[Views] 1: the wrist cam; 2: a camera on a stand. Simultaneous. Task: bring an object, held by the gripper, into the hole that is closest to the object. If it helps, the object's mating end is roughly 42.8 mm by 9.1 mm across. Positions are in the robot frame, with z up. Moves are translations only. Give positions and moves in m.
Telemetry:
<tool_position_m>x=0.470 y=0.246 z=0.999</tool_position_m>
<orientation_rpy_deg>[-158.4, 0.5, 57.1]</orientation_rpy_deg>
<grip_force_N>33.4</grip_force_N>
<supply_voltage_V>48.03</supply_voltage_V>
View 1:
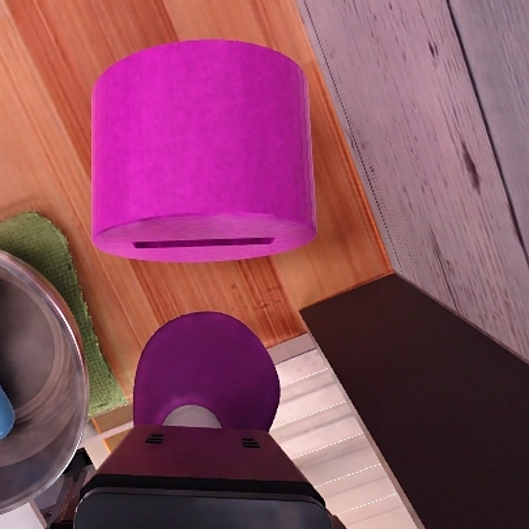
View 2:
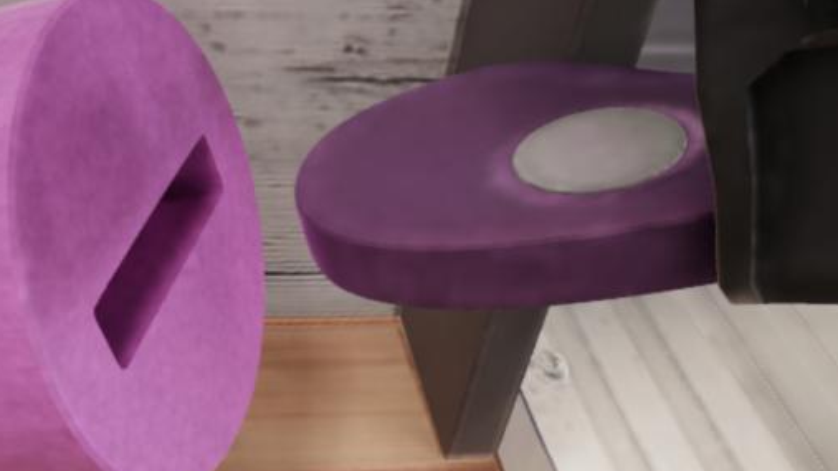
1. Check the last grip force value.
33.4 N
